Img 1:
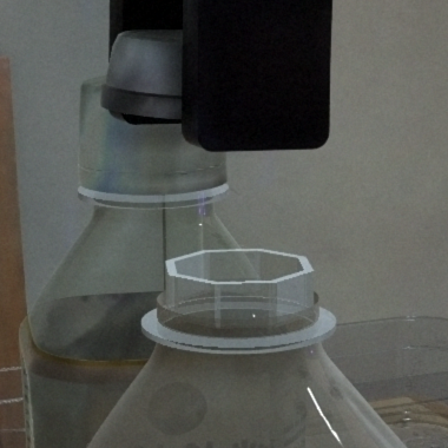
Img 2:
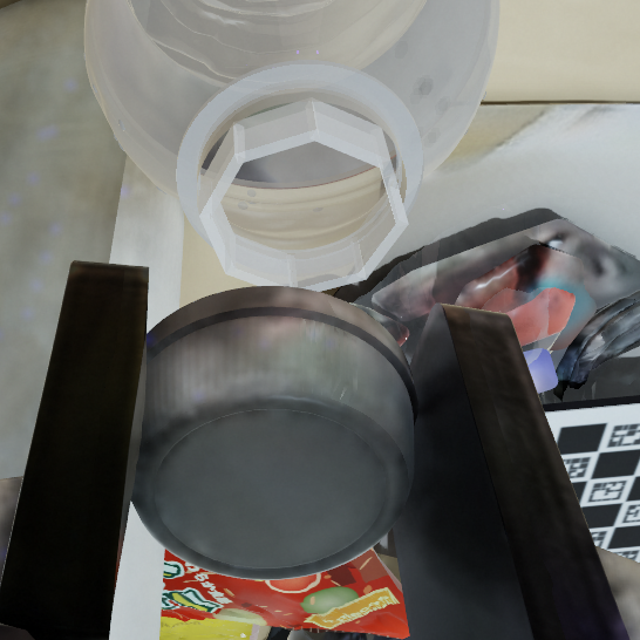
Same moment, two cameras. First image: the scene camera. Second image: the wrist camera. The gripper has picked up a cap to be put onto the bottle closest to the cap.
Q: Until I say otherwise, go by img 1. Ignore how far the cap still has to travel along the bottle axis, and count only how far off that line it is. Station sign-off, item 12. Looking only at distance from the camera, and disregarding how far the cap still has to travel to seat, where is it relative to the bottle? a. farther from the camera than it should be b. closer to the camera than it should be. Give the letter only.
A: a

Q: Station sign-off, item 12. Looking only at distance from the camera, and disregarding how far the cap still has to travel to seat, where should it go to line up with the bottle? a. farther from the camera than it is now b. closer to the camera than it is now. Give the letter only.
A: b
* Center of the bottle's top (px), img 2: (303, 220)
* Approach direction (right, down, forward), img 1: [0.03, 0.97, 0.25]
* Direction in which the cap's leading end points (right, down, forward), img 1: [-0.04, 0.98, 0.22]

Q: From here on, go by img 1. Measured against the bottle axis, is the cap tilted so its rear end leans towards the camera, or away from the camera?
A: Away

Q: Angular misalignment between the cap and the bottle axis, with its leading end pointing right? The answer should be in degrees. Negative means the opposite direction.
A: -3.8

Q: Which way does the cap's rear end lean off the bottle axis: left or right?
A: Right
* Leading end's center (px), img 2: (265, 405)
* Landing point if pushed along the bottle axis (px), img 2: (257, 251)
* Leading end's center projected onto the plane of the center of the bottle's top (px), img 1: (196, 262)
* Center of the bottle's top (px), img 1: (238, 265)
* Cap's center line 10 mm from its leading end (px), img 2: (269, 483)
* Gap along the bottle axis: 25 mm
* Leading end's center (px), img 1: (194, 109)
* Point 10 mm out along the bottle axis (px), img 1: (237, 204)

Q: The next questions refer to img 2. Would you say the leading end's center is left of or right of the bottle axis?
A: Left

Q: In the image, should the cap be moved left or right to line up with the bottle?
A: Right
